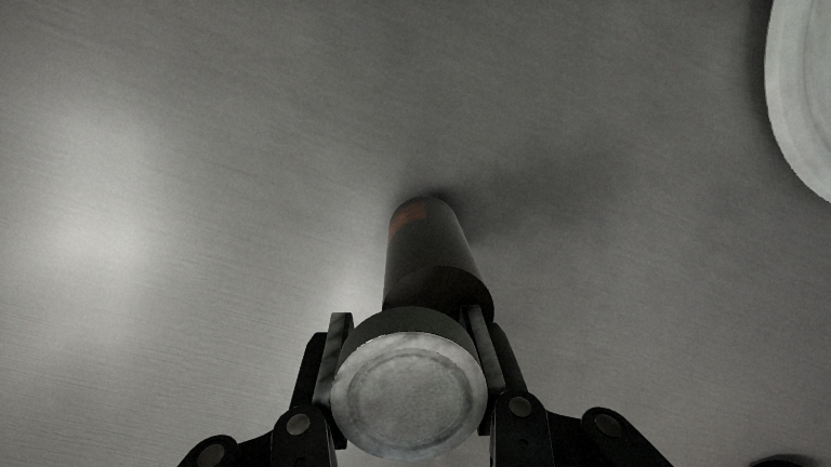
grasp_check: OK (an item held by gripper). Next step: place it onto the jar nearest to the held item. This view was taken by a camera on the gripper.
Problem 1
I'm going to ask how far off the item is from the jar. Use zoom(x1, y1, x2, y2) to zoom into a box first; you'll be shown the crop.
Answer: zoom(250, 180, 530, 460)
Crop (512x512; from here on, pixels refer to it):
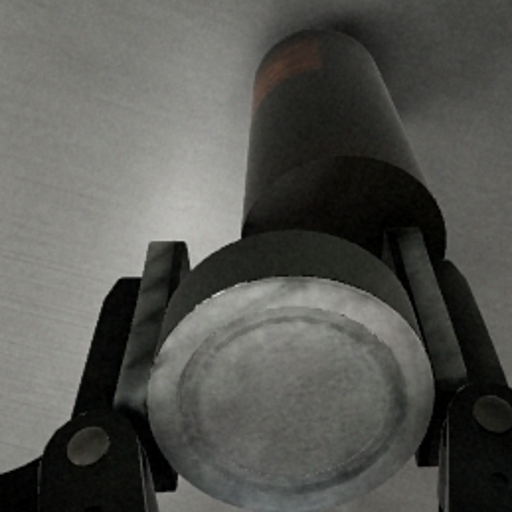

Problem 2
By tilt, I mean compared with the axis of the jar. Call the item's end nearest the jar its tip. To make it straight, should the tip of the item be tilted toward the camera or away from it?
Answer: The tip should be tilted 3° toward the camera.

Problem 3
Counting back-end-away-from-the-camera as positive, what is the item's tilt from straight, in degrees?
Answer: -3 degrees
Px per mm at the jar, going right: 5.1
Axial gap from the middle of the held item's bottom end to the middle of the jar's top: 25.2 mm
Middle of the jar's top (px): [343, 249]
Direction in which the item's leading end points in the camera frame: [-0.04, -0.31, 0.95]
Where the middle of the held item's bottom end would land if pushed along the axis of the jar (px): [286, 251]
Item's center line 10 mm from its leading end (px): [291, 390]
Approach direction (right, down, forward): [-0.04, -0.37, 0.93]

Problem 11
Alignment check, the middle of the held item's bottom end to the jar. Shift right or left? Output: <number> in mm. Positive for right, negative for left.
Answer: 11.1

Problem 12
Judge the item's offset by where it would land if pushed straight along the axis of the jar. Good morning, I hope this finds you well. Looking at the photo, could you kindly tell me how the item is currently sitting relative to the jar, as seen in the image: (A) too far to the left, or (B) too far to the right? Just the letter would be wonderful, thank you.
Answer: A
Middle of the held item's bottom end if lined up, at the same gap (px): [359, 341]
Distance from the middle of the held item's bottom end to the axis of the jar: 11.1 mm
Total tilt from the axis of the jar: 3 degrees
